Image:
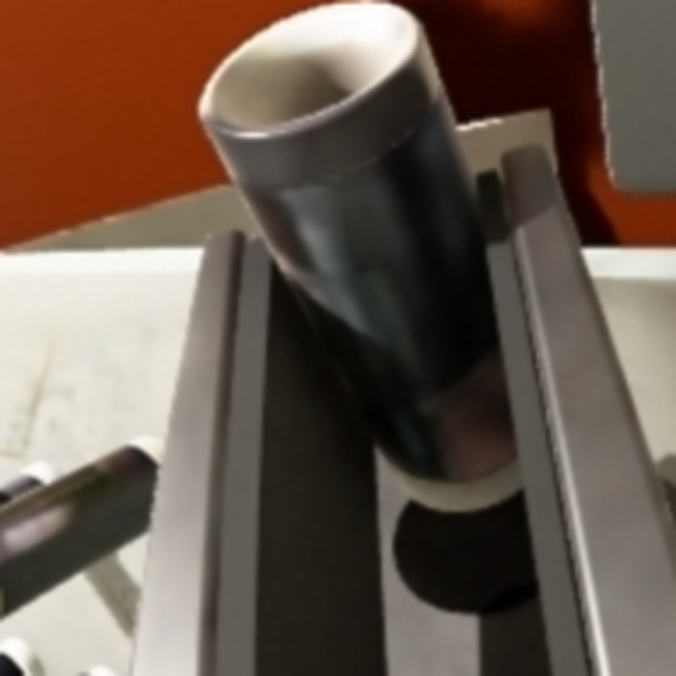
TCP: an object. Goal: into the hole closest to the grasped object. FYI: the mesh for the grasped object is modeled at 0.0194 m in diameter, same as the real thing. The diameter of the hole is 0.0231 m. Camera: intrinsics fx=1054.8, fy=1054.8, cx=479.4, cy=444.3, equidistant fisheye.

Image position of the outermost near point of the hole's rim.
[518, 605]

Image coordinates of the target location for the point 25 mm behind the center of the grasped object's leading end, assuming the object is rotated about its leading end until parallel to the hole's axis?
[404, 284]

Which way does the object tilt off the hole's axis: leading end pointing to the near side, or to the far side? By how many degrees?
2° to the far side

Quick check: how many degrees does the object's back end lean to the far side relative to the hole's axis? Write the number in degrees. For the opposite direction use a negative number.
-2

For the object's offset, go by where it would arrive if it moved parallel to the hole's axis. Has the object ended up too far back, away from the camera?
Yes

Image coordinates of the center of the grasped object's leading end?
[472, 442]

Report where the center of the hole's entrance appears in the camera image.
[485, 529]

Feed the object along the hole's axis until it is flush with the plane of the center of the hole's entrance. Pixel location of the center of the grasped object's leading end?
[492, 489]

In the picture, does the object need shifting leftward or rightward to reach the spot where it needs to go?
It needs shifting leftward.

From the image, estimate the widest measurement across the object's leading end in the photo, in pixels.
169

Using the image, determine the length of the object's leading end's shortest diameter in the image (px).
129

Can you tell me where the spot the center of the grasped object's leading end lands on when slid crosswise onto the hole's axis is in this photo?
[464, 483]
